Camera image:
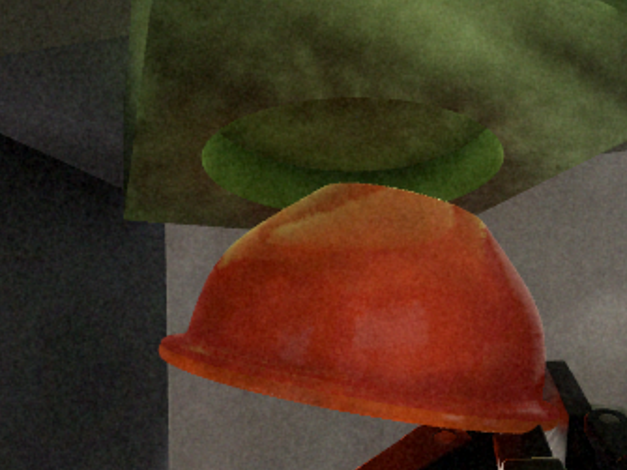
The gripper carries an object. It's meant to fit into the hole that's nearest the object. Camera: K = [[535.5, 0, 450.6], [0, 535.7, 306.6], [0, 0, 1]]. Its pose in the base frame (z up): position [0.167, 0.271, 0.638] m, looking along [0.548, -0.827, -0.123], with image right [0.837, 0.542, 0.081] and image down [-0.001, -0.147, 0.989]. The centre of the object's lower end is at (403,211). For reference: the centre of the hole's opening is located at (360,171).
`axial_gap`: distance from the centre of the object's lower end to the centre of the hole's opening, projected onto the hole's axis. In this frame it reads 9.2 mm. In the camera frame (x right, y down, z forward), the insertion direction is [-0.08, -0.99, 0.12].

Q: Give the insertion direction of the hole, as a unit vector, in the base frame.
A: [0.00, 0.00, -1.00]
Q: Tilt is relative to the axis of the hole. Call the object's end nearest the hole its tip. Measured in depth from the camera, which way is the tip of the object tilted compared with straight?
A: Toward the camera
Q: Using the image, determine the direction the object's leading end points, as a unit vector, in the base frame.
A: [0.20, 0.19, -0.96]
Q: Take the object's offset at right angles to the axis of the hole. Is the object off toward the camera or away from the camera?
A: away from the camera
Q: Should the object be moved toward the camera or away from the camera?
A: toward the camera
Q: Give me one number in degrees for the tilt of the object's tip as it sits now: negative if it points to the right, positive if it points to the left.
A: -15°
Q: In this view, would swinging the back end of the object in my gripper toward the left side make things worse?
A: Yes
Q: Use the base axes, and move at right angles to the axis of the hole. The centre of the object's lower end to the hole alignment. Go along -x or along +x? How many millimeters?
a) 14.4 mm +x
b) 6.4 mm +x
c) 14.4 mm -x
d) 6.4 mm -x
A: c
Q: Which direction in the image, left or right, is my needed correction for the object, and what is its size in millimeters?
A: Left, 11.7 mm
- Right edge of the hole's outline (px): (501,166)
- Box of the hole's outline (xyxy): [202, 97, 502, 215]
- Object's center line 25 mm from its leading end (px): (386,293)
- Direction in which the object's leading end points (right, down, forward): [0.19, -0.98, 0.07]
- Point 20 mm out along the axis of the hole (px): (364,241)
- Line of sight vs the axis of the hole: 68°
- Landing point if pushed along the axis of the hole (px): (401,181)
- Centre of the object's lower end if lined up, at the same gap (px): (362,203)
